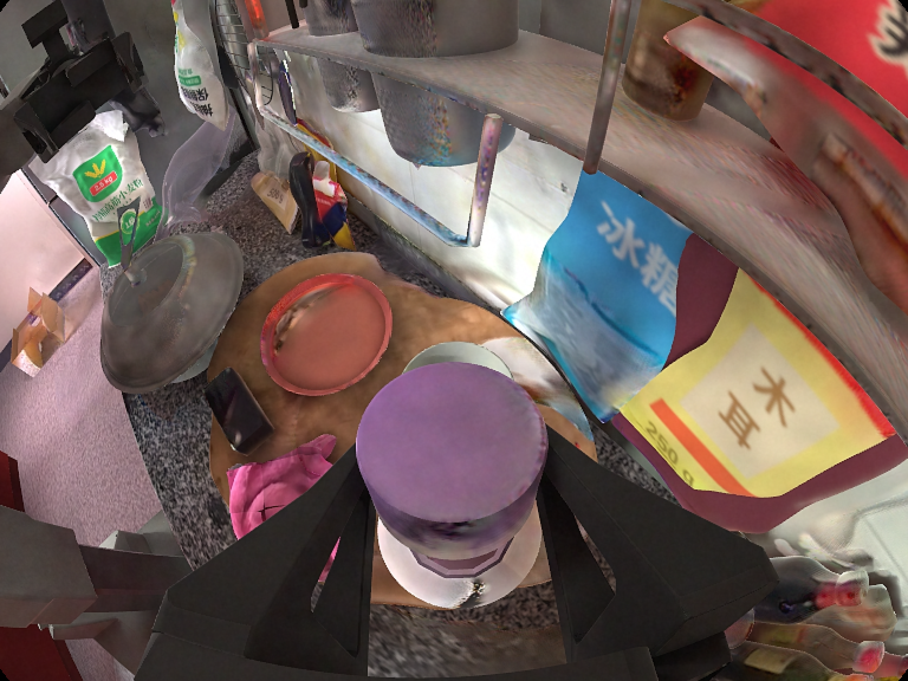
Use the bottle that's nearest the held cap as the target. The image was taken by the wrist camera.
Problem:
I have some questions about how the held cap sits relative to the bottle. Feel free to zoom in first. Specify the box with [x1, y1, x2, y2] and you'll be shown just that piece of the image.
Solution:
[330, 350, 650, 670]
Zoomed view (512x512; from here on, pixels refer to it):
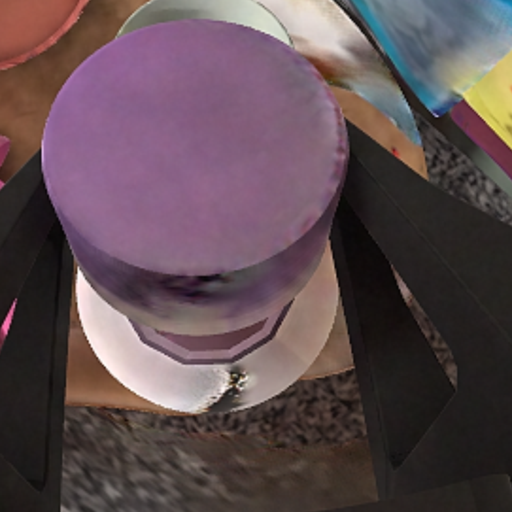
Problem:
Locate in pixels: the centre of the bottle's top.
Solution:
(205, 279)
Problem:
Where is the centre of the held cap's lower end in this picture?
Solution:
(198, 208)
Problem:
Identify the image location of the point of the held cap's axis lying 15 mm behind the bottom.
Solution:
(195, 170)
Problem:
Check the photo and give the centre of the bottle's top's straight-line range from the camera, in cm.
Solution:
15.0 cm
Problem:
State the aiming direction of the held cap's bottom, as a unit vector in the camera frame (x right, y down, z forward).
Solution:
[0.02, 0.72, 0.70]
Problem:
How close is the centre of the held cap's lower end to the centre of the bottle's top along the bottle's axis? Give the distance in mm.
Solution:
Can't tell exactly when looking along the axis: about 32 to 48 mm. A look from the side would settle it.
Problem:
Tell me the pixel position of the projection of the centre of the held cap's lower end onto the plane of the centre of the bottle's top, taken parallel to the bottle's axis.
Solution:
(202, 229)
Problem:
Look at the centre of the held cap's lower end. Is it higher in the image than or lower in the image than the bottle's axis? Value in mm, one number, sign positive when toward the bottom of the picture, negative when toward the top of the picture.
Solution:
-12.0
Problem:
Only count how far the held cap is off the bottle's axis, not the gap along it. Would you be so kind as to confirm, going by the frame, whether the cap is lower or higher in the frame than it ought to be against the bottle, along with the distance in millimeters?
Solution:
Higher, 12.0 mm
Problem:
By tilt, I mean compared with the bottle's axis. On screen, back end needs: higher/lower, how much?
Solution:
Lower, 16°
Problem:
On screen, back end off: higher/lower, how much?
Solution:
Higher, 16°
